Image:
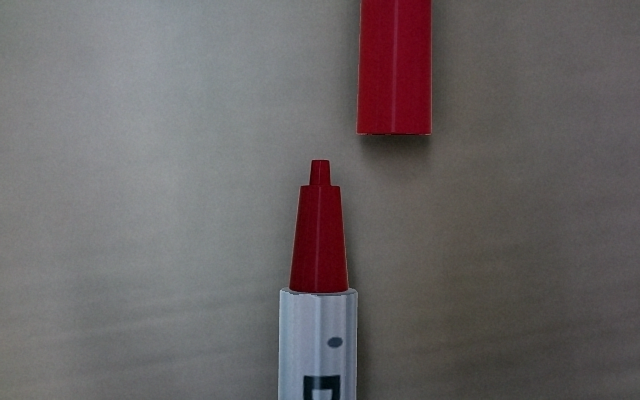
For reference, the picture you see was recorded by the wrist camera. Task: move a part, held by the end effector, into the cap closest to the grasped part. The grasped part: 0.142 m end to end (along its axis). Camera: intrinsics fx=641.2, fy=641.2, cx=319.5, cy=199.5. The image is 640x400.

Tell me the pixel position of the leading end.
(320, 160)
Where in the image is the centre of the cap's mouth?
(393, 134)
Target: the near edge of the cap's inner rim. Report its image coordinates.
(395, 133)
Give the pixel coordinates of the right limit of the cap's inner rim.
(426, 134)
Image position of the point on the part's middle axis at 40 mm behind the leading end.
(317, 362)
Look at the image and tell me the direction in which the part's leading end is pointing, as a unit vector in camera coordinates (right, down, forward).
[0.01, -1.00, 0.02]
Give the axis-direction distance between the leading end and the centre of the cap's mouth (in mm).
6 mm
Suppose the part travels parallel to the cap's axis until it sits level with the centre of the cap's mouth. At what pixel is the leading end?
(320, 132)
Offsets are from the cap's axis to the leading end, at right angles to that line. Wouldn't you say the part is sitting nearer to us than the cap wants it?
Yes
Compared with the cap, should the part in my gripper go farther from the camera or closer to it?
It should go farther from the camera.
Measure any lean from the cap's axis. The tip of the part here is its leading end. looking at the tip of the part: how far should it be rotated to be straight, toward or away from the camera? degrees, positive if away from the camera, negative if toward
-5.8°
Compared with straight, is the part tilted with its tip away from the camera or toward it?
It's tilted with its tip away from the camera.
